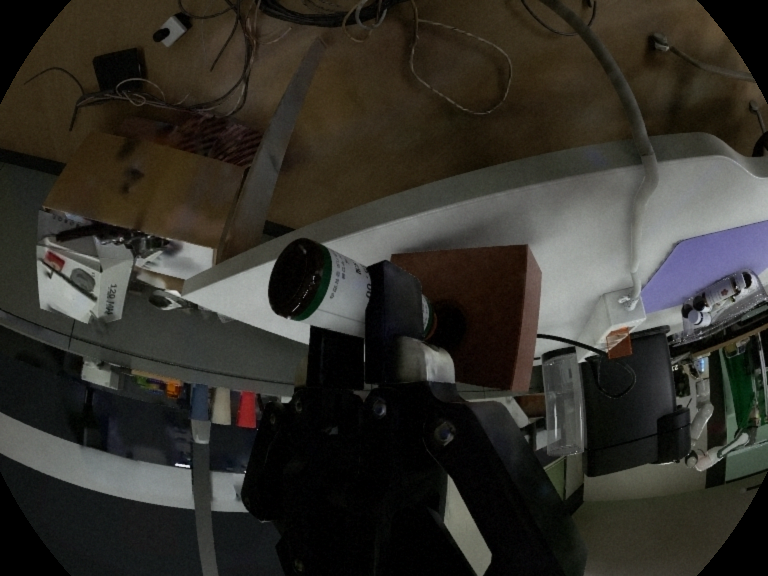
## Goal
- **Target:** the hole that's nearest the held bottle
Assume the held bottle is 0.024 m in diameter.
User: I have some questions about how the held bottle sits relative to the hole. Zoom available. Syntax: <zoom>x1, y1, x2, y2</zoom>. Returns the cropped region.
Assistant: <zoom>210, 150, 560, 500</zoom>
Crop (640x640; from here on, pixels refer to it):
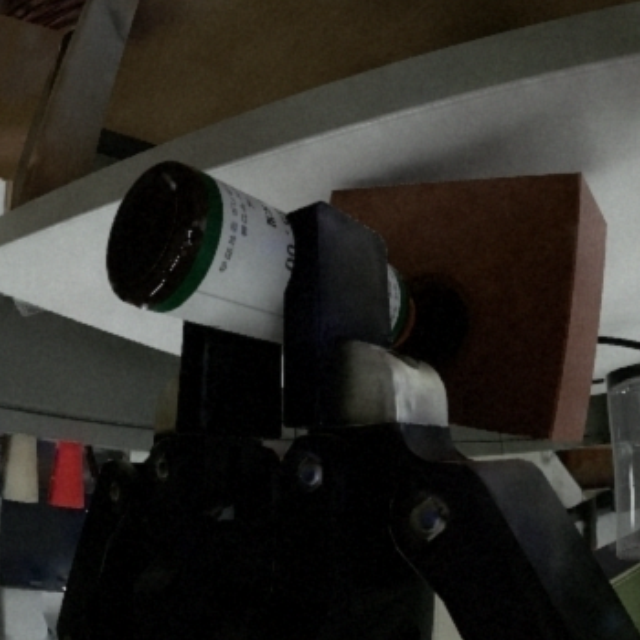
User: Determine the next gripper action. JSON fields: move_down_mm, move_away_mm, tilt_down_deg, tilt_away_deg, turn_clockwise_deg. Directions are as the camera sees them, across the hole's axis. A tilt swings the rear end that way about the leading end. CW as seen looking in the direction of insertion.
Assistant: {"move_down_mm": -2.2, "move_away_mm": 4.8, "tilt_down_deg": -2, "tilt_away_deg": 1, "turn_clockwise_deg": 0}
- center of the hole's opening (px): (425, 324)
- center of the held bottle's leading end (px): (387, 317)
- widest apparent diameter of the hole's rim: 90 px
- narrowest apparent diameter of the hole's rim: 77 px
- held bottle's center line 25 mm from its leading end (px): (324, 295)
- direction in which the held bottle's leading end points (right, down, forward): [0.63, 0.28, 0.72]
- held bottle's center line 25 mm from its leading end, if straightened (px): (324, 291)
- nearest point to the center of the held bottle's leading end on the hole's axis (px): (376, 303)
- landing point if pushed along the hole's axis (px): (435, 337)
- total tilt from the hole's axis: 2°
